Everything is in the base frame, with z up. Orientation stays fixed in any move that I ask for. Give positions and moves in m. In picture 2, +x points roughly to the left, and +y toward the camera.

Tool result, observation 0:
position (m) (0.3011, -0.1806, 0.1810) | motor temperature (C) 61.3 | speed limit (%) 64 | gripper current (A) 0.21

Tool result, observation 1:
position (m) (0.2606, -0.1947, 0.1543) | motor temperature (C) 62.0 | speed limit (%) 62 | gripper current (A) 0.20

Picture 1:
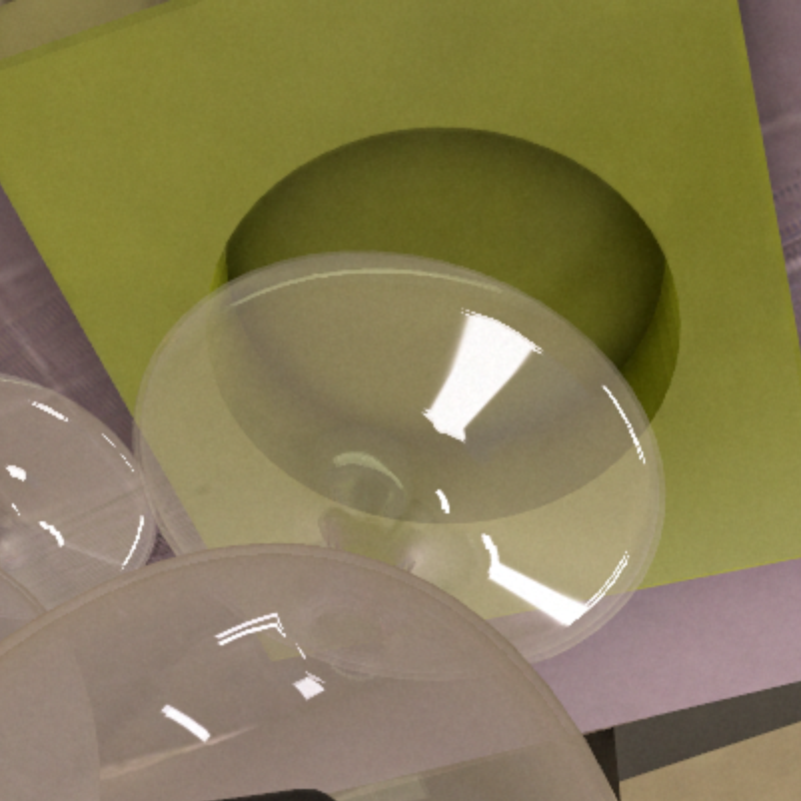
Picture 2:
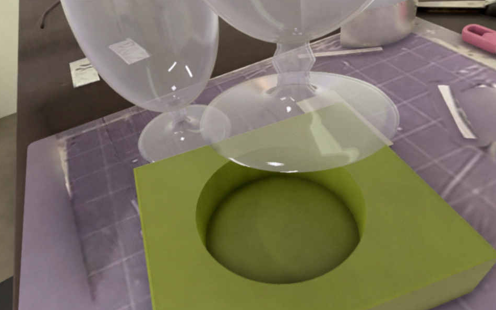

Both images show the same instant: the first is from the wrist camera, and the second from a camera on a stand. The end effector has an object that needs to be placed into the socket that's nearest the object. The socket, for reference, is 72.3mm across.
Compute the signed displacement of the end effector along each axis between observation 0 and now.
(-0.0405, -0.0141, -0.0267)

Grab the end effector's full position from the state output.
(0.2606, -0.1947, 0.1543)

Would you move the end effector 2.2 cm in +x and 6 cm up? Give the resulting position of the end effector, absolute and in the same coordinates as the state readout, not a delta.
(0.2826, -0.1947, 0.2143)

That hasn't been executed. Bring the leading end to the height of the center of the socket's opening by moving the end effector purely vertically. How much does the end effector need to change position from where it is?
(0.0000, 0.0000, -0.0436)

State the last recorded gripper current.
0.20 A
